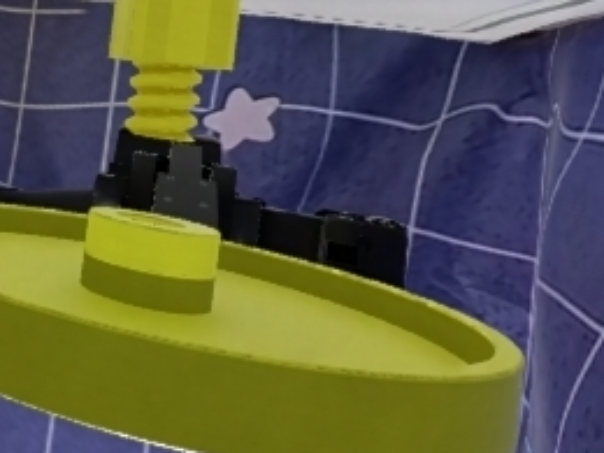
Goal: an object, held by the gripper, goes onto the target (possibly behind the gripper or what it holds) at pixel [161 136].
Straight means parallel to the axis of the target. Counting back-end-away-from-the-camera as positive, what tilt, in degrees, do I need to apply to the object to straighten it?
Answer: 3.5 degrees
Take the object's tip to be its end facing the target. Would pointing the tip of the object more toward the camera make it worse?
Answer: No
